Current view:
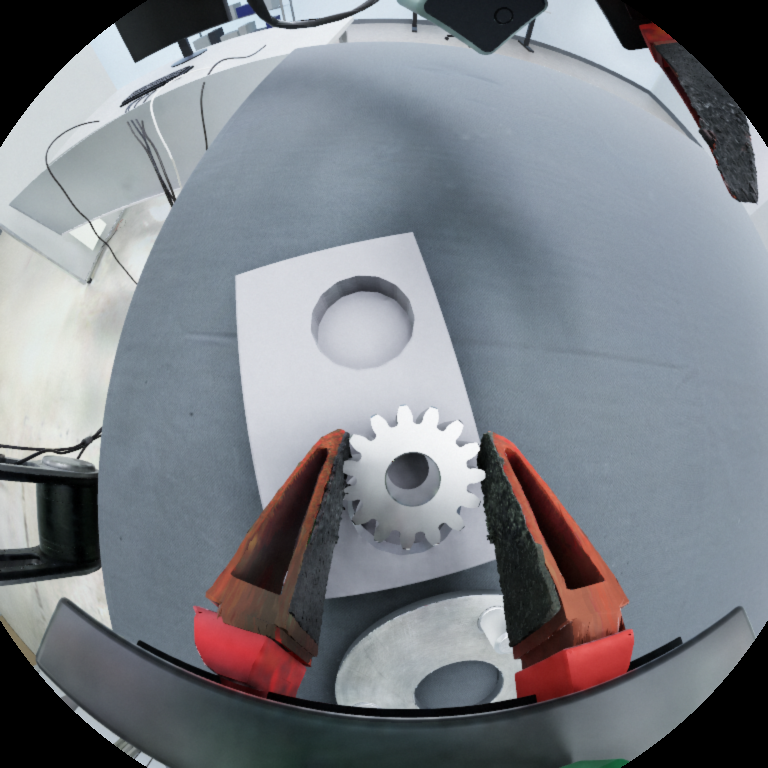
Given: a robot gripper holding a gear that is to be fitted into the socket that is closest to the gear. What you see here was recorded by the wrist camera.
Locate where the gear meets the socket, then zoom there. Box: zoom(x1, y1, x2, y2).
zoom(290, 330, 550, 590)
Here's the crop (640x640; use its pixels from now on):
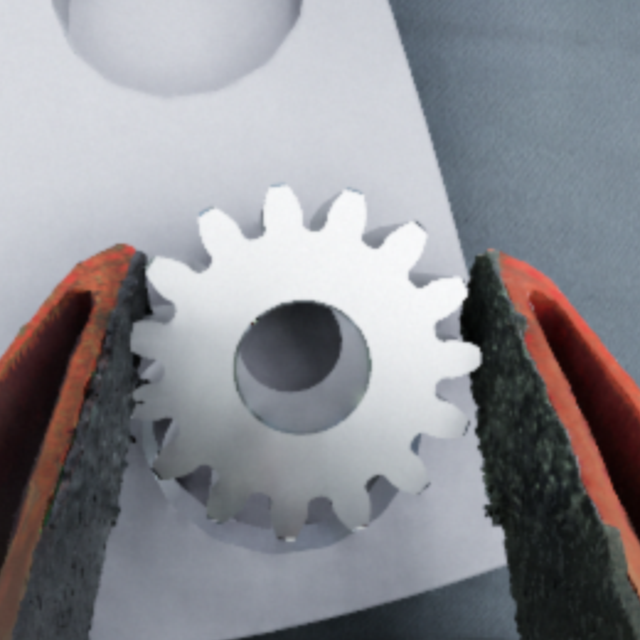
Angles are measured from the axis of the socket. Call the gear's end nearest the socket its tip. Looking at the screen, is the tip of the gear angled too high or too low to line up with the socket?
Too high
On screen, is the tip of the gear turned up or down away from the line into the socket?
up
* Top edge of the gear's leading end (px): [289, 196]
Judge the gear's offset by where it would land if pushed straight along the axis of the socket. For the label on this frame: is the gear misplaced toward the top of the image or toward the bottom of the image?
Top
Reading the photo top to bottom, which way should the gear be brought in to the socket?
Toward the bottom
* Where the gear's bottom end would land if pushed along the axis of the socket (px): [285, 338]
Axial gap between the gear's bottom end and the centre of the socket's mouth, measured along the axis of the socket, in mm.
Hard to tell when looking along the axis: roughly 0 to 14 mm. A look from the side would settle it.
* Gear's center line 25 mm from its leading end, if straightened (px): [304, 350]
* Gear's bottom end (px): [290, 341]
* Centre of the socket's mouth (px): [283, 420]
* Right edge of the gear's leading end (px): [433, 337]
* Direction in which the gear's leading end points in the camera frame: [0.02, 0.15, 0.99]
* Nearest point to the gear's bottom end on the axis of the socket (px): [288, 431]
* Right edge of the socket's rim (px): [425, 414]
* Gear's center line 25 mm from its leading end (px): [302, 368]
